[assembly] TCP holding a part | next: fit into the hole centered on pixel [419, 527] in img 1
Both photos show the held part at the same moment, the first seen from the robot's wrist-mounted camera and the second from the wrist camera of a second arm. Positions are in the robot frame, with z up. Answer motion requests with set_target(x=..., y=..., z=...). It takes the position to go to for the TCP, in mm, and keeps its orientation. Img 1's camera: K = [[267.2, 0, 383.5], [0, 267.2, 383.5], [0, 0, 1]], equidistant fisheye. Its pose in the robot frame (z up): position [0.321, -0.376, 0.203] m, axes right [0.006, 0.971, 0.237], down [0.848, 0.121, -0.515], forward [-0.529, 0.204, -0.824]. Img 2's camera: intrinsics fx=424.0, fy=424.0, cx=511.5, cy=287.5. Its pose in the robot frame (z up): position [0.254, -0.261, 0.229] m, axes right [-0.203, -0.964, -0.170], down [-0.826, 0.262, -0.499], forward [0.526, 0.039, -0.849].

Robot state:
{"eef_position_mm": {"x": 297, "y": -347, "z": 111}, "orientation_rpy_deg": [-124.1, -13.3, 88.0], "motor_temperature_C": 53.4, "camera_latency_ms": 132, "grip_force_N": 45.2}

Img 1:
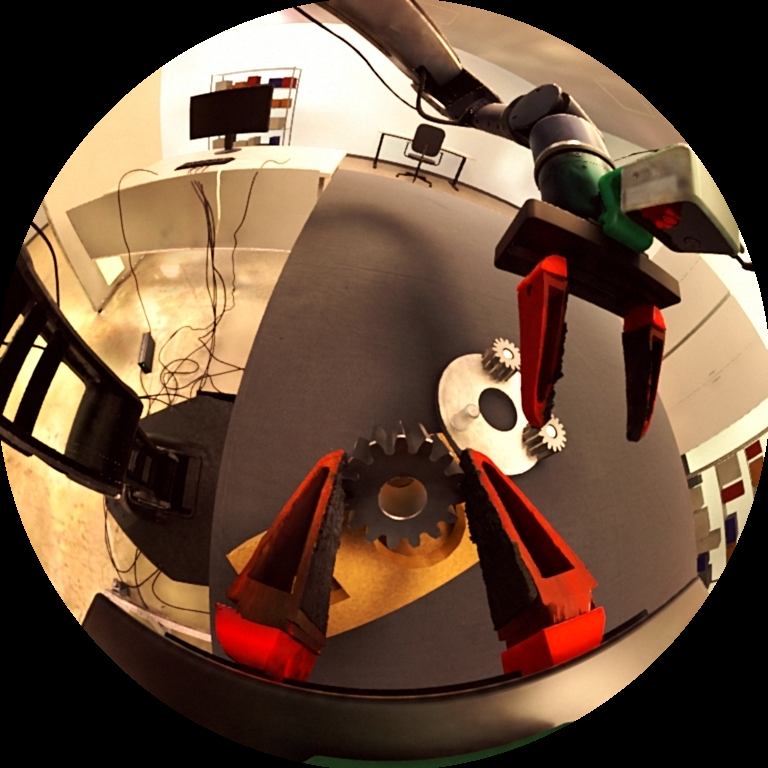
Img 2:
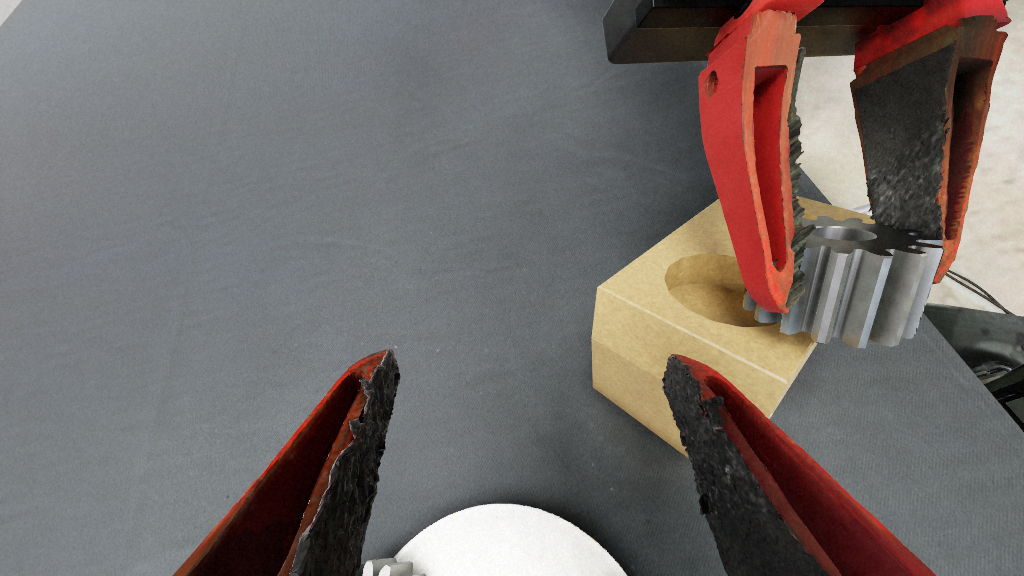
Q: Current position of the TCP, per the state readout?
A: {"x": 297, "y": -347, "z": 111}
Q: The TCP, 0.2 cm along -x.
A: set_target(x=295, y=-347, z=111)
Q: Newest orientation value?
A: [-124.1, -13.3, 88.0]
